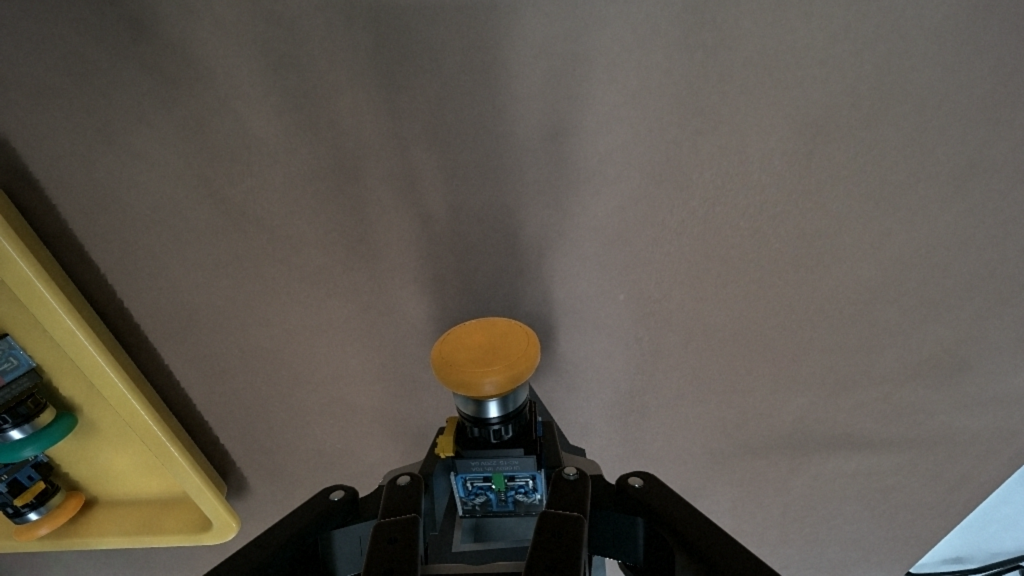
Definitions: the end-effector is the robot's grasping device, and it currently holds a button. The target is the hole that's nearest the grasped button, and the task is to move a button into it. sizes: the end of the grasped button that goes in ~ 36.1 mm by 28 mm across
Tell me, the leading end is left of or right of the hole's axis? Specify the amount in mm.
Left, 0.2 mm
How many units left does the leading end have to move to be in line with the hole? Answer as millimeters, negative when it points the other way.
-0.2
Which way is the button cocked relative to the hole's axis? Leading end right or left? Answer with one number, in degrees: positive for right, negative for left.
-6
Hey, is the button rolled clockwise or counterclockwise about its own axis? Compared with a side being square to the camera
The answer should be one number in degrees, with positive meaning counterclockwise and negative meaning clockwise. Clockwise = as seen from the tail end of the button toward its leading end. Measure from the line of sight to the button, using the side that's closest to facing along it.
-10
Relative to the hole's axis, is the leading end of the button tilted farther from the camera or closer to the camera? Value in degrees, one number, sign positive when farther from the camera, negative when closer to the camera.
-3
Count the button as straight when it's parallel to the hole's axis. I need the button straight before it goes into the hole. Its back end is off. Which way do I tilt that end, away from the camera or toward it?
Toward the camera.
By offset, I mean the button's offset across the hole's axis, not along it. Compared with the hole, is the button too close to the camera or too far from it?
Too far
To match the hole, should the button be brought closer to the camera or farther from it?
Closer
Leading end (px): [505, 486]
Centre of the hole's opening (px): [509, 499]
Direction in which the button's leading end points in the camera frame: [0.09, 0.90, 0.43]
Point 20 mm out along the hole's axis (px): [501, 472]
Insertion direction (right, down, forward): [0.16, 0.86, 0.49]
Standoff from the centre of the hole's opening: 5.5 mm
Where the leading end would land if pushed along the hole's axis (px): [507, 493]
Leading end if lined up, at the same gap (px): [507, 492]
